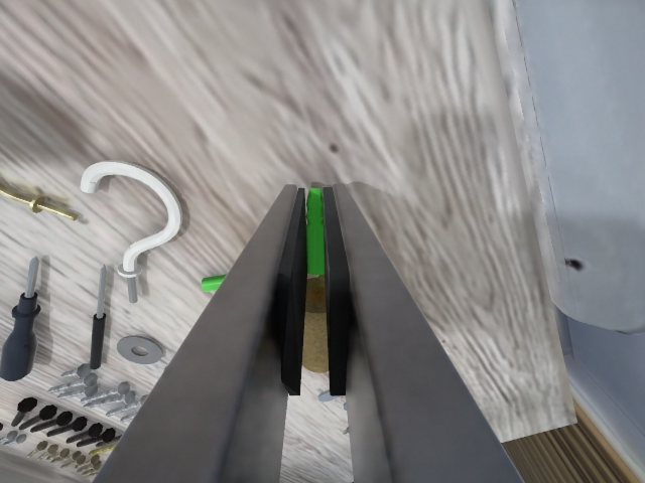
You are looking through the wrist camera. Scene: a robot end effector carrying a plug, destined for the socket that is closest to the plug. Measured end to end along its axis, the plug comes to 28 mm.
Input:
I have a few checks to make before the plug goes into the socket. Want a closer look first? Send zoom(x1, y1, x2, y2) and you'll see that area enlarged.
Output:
zoom(240, 160, 410, 330)
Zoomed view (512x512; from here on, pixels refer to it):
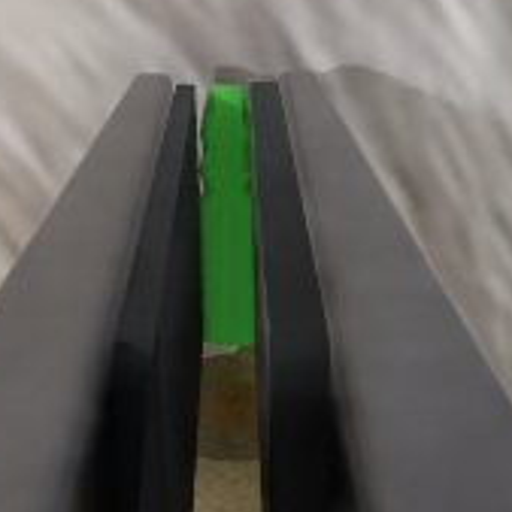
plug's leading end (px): (232, 337)
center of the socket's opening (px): (236, 403)
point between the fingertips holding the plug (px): (228, 203)
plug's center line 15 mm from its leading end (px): (228, 206)
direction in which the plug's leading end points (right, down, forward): [0.02, 0.99, 0.16]
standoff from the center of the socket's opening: 6 mm
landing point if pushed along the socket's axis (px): (233, 378)
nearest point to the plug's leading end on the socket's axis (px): (234, 362)

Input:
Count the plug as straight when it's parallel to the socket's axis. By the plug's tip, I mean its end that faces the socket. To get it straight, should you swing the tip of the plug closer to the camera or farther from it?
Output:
farther

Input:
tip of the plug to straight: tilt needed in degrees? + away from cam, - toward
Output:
+23°

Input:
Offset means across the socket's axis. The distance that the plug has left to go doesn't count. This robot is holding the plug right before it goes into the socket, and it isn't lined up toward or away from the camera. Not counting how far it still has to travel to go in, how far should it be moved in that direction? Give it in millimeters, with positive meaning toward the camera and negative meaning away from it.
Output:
+4 mm
